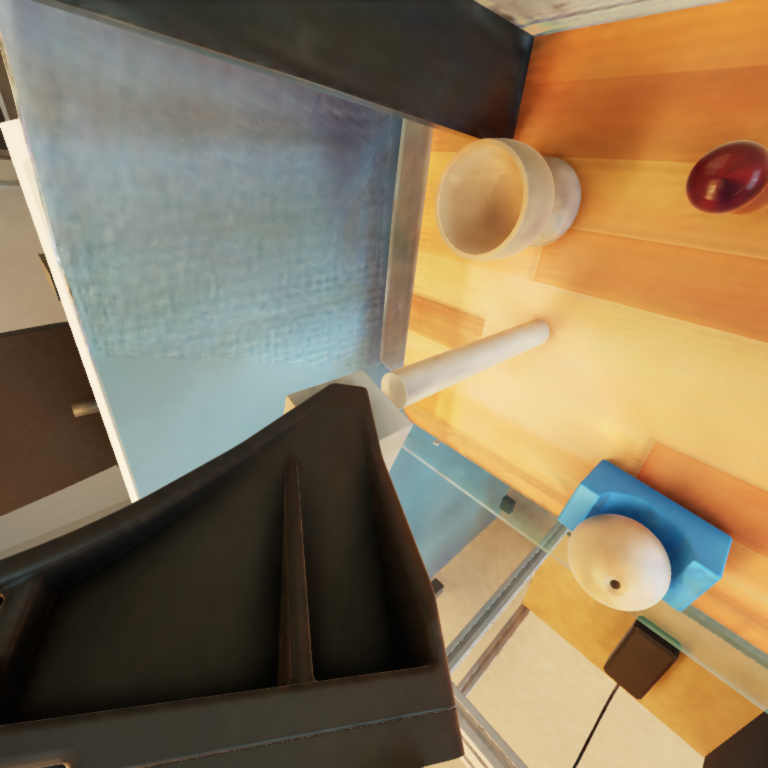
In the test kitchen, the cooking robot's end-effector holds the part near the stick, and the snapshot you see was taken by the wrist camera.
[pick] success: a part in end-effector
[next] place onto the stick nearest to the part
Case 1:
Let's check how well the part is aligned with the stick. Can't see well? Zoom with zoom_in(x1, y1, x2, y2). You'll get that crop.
zoom_in(300, 370, 450, 520)
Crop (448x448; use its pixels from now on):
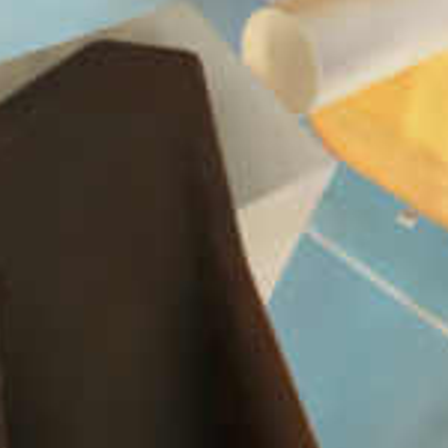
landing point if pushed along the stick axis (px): (313, 116)
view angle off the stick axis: 51 deg
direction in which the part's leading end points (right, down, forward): [0.74, -0.28, 0.62]
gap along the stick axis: 14.9 mm
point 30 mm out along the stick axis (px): (90, 141)
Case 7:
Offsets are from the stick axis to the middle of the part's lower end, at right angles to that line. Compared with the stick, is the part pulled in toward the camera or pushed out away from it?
Pulled in
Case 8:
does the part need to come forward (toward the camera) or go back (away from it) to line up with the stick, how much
back, 2.0 mm
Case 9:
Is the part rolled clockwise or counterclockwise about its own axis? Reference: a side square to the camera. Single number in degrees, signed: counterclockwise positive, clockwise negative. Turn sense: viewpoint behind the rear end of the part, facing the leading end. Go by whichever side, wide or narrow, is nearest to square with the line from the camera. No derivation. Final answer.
+28
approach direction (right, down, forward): [0.73, -0.28, 0.62]
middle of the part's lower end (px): (226, 157)
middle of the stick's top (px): (278, 63)
